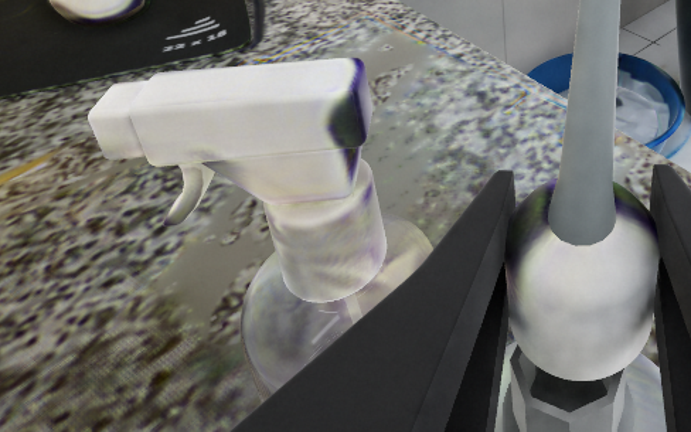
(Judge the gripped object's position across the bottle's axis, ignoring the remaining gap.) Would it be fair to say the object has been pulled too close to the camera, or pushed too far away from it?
pushed
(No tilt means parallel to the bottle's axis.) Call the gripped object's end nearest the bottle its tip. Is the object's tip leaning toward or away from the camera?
It's leaning away from the camera.
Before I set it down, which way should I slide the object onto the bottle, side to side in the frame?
Left
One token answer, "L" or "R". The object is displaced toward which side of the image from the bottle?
R
